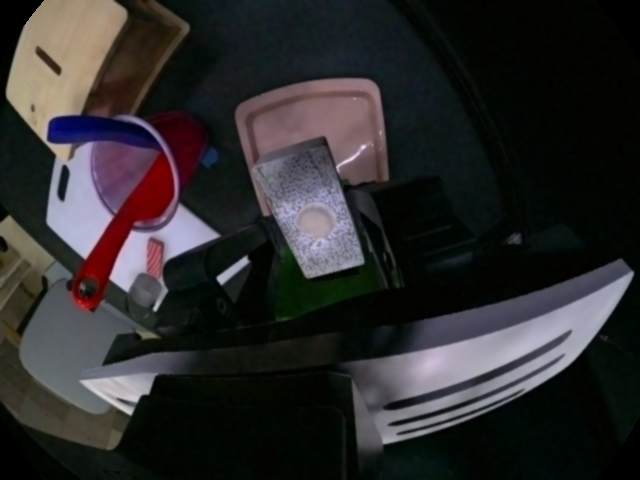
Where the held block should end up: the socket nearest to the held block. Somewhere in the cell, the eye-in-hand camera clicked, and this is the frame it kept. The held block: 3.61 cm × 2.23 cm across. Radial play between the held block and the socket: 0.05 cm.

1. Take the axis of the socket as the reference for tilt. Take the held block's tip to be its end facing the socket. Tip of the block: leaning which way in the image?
Right

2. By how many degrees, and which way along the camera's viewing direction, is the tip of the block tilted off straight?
3° toward the camera

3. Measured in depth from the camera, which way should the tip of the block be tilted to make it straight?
Away from the camera

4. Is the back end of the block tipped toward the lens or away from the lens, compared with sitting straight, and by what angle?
Away from the lens, 3°

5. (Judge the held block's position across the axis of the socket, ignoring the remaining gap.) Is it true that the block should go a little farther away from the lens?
Yes

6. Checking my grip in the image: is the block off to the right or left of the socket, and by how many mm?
Right, 2.9 mm
